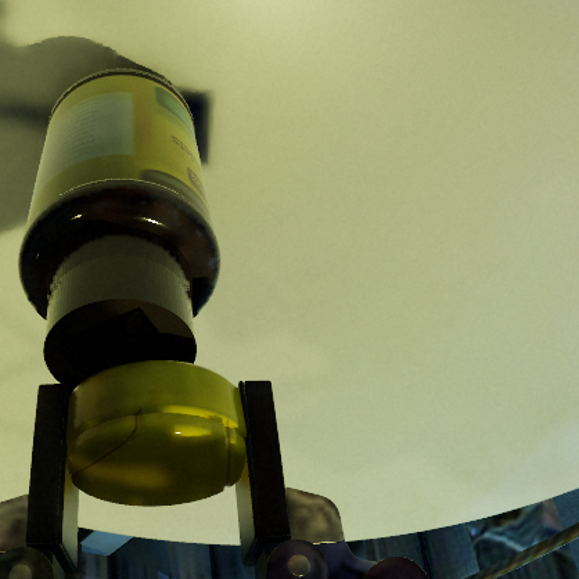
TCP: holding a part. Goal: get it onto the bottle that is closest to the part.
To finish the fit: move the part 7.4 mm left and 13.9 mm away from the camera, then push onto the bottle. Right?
No. That move goes the wrong way. Tilt the part's tail end 5.4 degrees towards the camera, pivoting on its leading end. Shift the part 7.4 mm left and 13.9 mm towards the camera. Then push it straight on.
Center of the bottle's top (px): (120, 355)
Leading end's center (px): (154, 411)
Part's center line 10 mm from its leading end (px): (156, 450)
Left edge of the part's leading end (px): (67, 413)
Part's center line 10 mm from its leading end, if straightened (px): (156, 448)
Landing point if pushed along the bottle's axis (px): (154, 394)
